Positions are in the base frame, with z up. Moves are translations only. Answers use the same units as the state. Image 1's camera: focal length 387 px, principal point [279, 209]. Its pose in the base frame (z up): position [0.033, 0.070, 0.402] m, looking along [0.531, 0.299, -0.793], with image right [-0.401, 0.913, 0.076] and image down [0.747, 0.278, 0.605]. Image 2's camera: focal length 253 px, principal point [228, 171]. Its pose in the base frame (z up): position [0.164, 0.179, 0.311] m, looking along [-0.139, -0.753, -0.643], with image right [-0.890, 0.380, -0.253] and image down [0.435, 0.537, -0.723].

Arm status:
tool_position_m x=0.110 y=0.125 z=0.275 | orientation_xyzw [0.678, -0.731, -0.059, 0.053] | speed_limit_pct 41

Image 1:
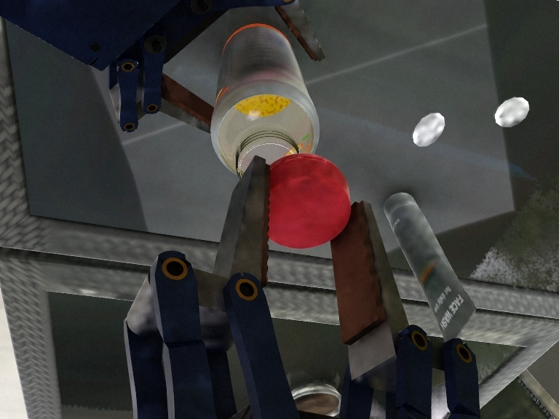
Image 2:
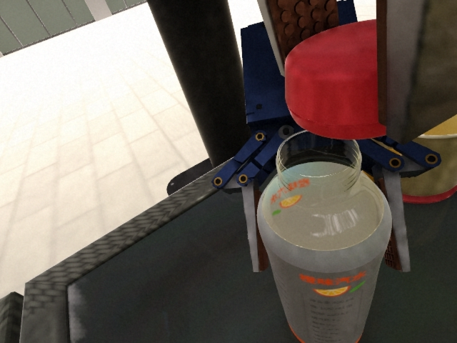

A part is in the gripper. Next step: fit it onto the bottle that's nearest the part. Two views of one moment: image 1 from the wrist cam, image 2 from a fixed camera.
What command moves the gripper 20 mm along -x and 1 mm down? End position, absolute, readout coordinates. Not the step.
x=0.090 y=0.125 z=0.274
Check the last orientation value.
[0.678, -0.731, -0.059, 0.053]
